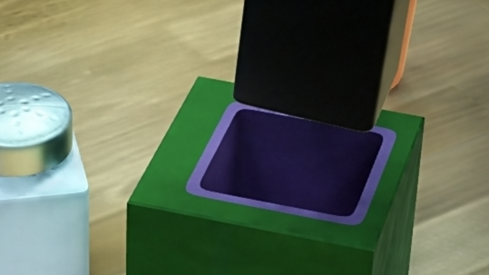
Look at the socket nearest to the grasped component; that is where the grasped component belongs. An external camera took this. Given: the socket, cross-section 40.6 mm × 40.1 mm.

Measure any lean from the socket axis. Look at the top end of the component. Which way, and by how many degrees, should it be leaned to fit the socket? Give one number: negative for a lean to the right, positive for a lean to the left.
+4°
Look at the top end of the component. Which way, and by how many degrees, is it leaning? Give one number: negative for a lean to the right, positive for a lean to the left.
-4°
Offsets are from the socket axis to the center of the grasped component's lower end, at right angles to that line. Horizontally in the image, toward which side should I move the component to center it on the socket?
The left.
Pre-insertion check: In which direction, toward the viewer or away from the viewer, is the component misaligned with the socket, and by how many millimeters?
Toward the viewer, 7.1 mm
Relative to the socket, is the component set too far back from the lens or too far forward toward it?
Too far forward toward the lens, 7.1 mm.
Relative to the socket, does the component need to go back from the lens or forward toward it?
Back from the lens, 7.1 mm.
